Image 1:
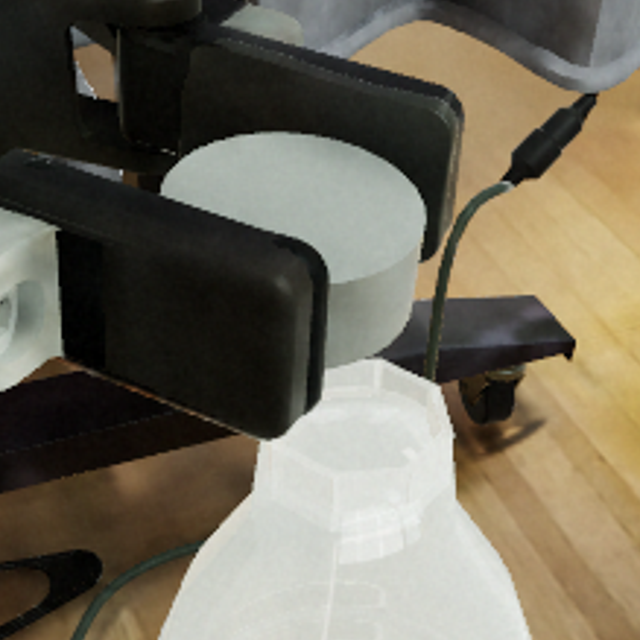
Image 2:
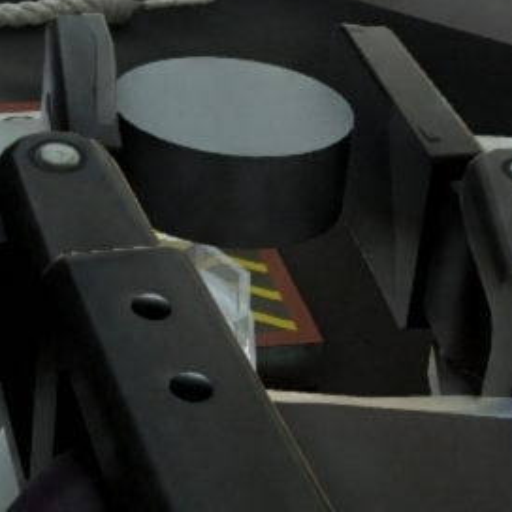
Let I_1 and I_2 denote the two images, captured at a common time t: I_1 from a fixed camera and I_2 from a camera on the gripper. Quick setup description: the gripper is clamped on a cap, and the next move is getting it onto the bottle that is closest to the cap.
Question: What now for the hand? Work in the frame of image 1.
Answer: Swing the cap's rear end 4° left and 3° farther from the camera, pivoting on its bottom. Shift the cap 9.0 mm right and 1.2 mm farther from the camera. Then push it straight on.
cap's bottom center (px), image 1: (287, 287)
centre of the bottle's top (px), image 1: (358, 415)
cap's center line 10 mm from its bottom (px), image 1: (293, 217)
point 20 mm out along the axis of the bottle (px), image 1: (364, 286)
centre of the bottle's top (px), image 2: (165, 282)
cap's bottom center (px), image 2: (222, 188)
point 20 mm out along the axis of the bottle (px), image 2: (174, 158)
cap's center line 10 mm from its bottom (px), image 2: (229, 116)
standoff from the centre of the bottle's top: 20.4 mm
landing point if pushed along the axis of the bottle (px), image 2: (209, 318)
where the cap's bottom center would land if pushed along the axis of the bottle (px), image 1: (286, 420)
